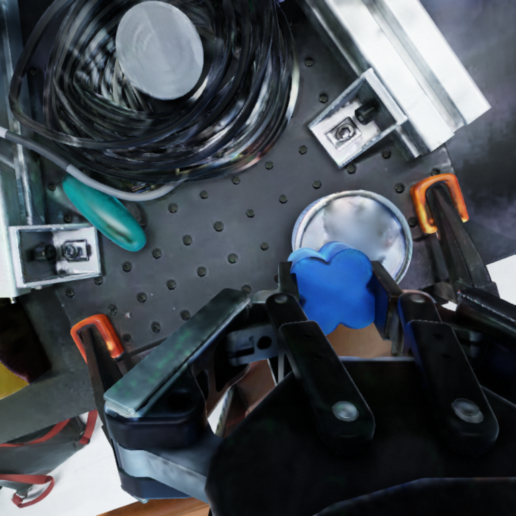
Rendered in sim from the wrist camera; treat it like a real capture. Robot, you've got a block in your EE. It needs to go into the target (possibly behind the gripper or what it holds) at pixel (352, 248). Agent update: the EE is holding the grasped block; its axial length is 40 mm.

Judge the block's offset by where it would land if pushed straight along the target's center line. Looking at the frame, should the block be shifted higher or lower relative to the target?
Higher

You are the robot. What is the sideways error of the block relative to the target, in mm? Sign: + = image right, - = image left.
-16.3 mm

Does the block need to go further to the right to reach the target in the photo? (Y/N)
Y

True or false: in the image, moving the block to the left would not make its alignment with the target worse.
False
